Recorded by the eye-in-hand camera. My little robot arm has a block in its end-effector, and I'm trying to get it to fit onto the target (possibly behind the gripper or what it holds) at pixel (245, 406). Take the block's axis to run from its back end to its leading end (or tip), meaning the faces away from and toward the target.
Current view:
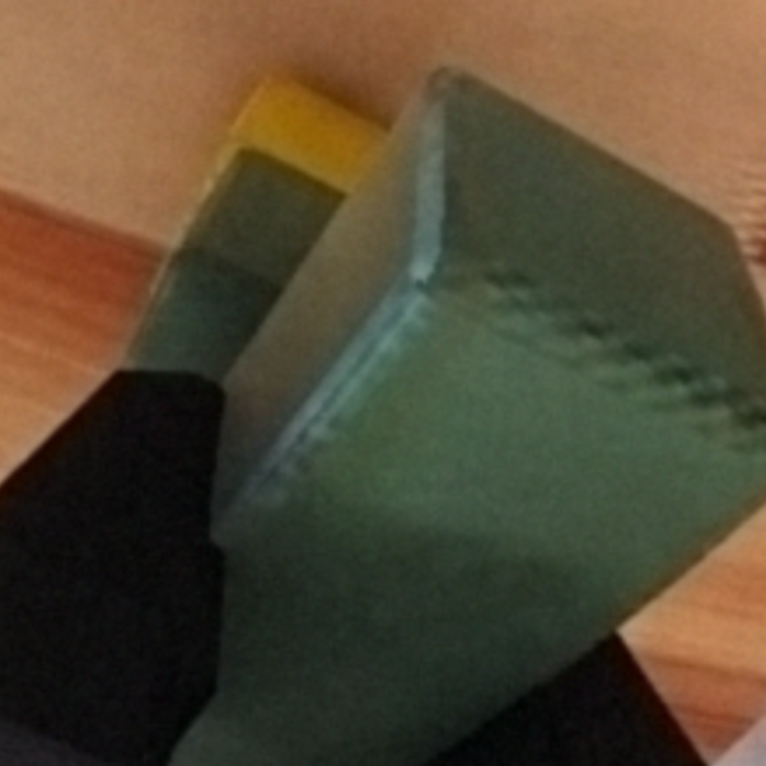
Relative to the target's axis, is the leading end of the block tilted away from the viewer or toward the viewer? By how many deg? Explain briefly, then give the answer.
If it were straight, the block would be seen about 42° from end-on
It's seen about 46° from end-on
Its back end leans 46 - 42 = 4° away from the viewer, so its leading end points toward the viewer
Answer: 4° toward
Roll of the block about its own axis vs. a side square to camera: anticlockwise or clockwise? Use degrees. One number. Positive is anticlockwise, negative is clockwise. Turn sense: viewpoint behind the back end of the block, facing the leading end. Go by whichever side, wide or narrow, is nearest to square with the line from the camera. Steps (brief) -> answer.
Across its leading end, its midline runs from (202, 407) to (459, 524)
Square to the camera, that would run from (188, 449) to (482, 486)
So it's rolled about 24° clockwise
Answer: -24
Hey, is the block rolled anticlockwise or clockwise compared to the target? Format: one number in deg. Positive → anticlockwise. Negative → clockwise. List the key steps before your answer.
Across its leading end, its midline runs from (202, 407) to (459, 524)
Matched to the target, that would run from (195, 420) to (469, 513)
So it's rolled about 8° clockwise
Answer: -8
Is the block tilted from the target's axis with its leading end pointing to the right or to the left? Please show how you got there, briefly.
Leading end at (335, 470)
20 mm back along its center line: (313, 628)
If it were straight, that would be at (298, 617)
The difference has a component of 18.0 px to the right
At about 11.57 px/mm, that's 18.0 / 11.57 = 1.6 mm
Its back end leans asin(1.6 / 20) = 5° that way, so its leading end points to the left
Answer: left
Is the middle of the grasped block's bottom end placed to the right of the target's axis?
yes
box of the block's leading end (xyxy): [61, 47, 737, 700]
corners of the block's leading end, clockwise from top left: (441, 47), (737, 221), (271, 700), (61, 612)
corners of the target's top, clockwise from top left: (158, 244), (428, 360), (321, 541), (88, 441)
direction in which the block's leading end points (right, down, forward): [0.13, -0.45, 0.88]
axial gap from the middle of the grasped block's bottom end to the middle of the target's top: 7.9 mm
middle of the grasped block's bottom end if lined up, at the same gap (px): (228, 452)
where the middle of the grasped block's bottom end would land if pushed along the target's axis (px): (347, 422)
